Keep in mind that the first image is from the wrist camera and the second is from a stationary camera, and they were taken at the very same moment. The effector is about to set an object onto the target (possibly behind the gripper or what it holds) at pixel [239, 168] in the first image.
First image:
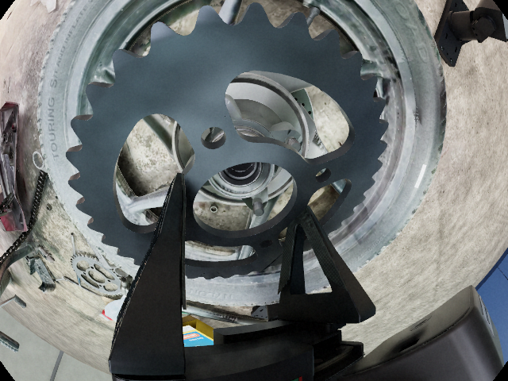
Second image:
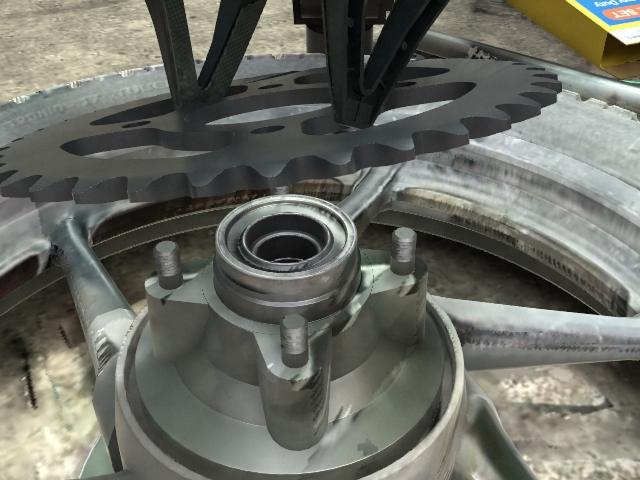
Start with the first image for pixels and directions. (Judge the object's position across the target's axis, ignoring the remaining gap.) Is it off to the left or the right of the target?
right

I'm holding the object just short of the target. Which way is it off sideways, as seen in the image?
Right.

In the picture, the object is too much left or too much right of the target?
Too much right

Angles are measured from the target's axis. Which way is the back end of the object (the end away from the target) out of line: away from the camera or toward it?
Away from the camera

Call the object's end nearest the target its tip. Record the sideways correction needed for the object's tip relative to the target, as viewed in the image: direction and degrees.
Right, 12°
